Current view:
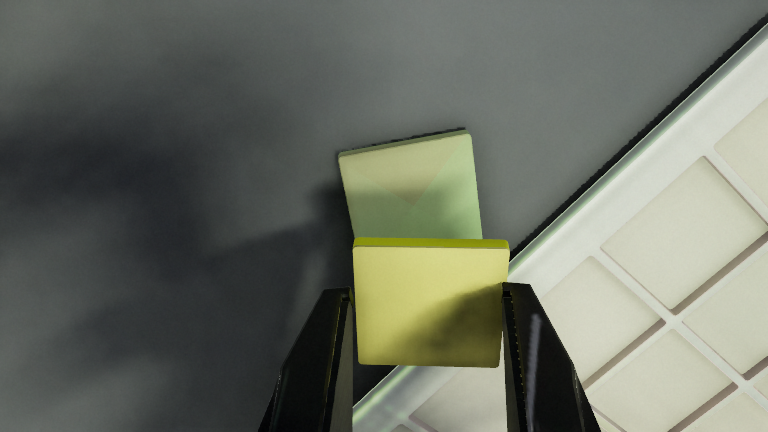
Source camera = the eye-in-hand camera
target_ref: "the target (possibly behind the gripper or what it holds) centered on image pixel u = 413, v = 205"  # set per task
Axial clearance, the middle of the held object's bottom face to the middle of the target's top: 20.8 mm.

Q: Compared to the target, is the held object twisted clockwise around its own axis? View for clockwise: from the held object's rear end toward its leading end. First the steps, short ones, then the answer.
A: Across its leading end, its midline runs from x=356, y=298 to x=502, y=301
Matched to the target, that would run from x=358, y=306 to x=502, y=292
So it's rolled about 8° clockwise
Final answer: Yes
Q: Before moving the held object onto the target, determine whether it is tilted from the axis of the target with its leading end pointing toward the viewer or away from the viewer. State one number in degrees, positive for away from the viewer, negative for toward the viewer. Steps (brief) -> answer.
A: Leading end at x=429, y=299
10 mm back along its center line: x=429, y=335
If it were straight, that would be at x=437, y=332
The difference has a component of 1.9 px away from the viewer
At about 4.81 px/mm, that's 1.9 / 4.81 = 0.4 mm
Its rear end leans asin(0.4 / 10) = 2° that way, so its leading end points toward the viewer
Final answer: -2
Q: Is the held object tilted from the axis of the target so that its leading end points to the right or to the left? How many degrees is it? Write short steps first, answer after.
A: Leading end at x=429, y=299
10 mm back along its center line: x=429, y=335
If it were straight, that would be at x=437, y=332
The difference has a component of 8.6 px to the left
At about 5.9 px/mm, that's 8.6 / 5.9 = 1.5 mm
Its rear end leans asin(1.5 / 10) = 9° that way, so its leading end points to the right
Final answer: Right, 9°
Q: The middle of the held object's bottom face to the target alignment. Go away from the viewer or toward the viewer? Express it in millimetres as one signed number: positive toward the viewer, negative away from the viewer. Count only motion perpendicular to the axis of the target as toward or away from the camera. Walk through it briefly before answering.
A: Leading end at x=429, y=299, target at x=413, y=205
Gap along the axis ≈ 20.8 mm
Pushed straight on, it lands at x=416, y=245
Its miss has a component of 39.4 px away from the viewer
Scale that way ≈ 4.26 px/mm
Offset = 39.4 / 4.26 = 9.2 mm
Final answer: +9.2
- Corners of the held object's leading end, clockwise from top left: x=353, y=236, x=508, y=239, x=497, y=357, x=359, y=353
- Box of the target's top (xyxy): [336, 132, 484, 272]
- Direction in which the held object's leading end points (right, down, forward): [0.06, -0.50, 0.87]
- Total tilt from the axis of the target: 9°
